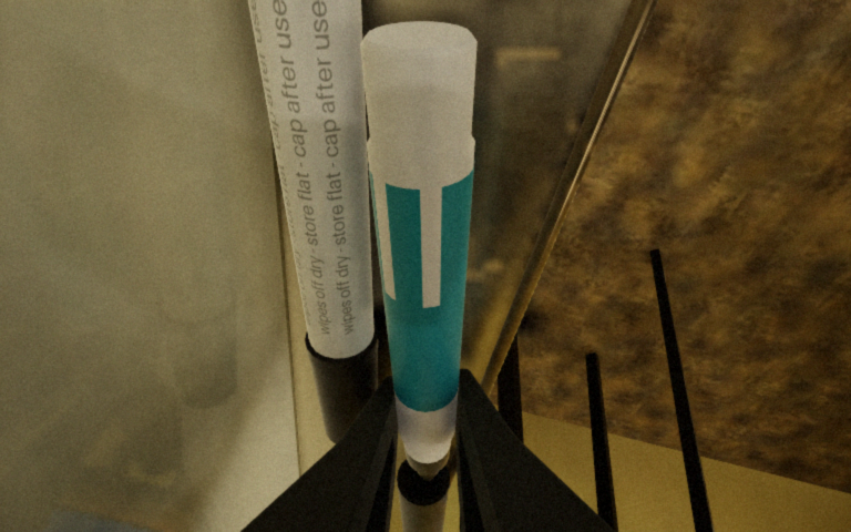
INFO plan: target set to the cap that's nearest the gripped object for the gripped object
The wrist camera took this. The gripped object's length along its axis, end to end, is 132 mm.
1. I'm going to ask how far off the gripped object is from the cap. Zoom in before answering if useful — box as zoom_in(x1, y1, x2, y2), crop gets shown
zoom_in(360, 402, 490, 532)
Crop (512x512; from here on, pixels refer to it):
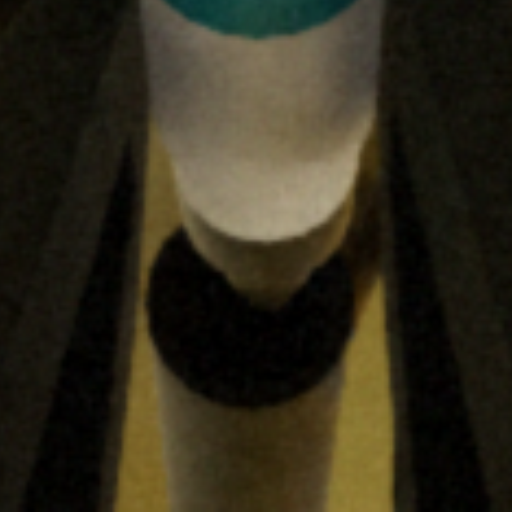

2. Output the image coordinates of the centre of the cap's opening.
(250, 297)

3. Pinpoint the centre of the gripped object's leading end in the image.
(268, 296)

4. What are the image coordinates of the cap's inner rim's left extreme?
(165, 295)

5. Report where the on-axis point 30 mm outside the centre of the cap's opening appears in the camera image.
(252, 100)

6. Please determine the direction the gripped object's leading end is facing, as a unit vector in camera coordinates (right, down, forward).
[0.01, 0.74, 0.67]

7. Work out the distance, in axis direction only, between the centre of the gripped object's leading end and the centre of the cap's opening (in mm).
1.2

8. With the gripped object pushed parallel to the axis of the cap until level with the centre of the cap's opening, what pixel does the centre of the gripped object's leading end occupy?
(268, 304)

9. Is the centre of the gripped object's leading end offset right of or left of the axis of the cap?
Right

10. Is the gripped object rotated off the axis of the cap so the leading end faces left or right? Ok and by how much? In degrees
1° right

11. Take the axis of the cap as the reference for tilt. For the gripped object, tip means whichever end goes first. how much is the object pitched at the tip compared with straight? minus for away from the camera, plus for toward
-4°

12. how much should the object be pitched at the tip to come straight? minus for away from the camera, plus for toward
+4°
